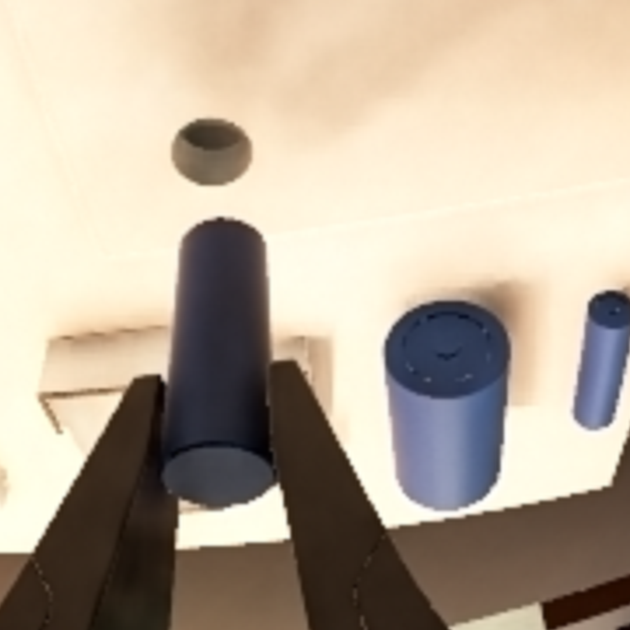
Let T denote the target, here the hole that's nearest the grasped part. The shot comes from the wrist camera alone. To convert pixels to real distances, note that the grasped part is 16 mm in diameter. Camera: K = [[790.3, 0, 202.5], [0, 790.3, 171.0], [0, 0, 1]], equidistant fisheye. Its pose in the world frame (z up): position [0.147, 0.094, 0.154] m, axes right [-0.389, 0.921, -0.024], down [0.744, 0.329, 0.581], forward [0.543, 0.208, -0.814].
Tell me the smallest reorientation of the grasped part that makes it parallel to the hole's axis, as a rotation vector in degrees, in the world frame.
[-1, 2, 0]
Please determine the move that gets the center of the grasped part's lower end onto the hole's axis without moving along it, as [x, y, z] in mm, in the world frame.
[-2.3, -3.6, 0.0]
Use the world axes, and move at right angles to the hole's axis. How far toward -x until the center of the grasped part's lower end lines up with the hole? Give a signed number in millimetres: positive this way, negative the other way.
2
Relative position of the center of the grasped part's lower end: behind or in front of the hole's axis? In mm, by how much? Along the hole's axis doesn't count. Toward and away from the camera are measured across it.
behind, 3 mm
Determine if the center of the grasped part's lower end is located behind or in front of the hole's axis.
behind
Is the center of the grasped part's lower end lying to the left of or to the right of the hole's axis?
right
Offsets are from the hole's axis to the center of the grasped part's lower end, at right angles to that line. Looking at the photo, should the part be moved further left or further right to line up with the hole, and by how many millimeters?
Further left, 2 mm
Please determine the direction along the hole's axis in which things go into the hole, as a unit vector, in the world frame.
[0.00, 0.00, -1.00]
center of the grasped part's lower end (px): (223, 251)
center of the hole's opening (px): (211, 153)
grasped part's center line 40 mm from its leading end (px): (219, 427)
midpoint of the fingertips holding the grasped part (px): (214, 387)
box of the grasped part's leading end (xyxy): [178, 215, 267, 284]
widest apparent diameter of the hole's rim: 82 px
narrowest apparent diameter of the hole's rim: 68 px
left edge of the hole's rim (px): (170, 152)
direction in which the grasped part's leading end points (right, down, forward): [0.03, -0.55, 0.83]
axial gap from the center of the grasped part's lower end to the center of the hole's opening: 26 mm
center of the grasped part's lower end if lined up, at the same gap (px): (209, 236)
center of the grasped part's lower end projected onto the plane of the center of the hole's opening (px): (223, 167)
